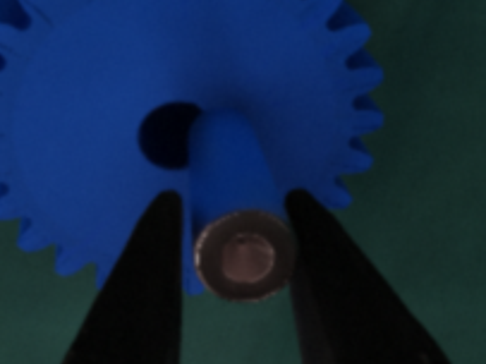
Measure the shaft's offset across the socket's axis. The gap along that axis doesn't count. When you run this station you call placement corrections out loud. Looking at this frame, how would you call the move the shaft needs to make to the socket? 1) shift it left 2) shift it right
1
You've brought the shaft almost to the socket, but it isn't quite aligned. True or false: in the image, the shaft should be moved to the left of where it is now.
True
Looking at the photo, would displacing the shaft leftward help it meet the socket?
Yes
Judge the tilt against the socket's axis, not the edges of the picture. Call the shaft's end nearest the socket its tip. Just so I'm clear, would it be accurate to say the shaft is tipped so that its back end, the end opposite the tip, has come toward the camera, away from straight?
Yes
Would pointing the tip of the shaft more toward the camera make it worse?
No
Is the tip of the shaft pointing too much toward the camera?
No
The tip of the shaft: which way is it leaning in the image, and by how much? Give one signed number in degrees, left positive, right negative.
-2.4°
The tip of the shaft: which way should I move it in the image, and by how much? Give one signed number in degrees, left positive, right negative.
2.4°
